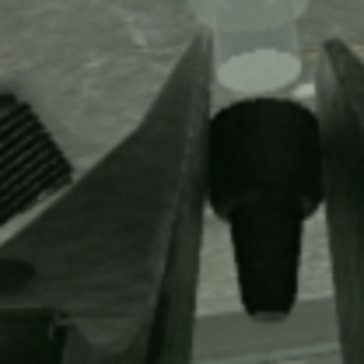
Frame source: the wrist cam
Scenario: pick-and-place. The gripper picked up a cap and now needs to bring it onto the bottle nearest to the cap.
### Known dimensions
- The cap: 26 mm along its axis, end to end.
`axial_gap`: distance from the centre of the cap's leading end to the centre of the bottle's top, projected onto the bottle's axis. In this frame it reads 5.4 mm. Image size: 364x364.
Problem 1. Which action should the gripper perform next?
Swing the cap's rear end 4° right, pivoting on its leading end. Shift the cap 4.7 mm to the near side. Then push it straight on.
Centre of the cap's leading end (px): [263, 124]
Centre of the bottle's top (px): [259, 72]
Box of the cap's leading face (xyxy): [208, 96, 318, 149]
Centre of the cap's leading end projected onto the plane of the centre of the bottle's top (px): [260, 88]
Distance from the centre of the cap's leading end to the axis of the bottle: 4.7 mm
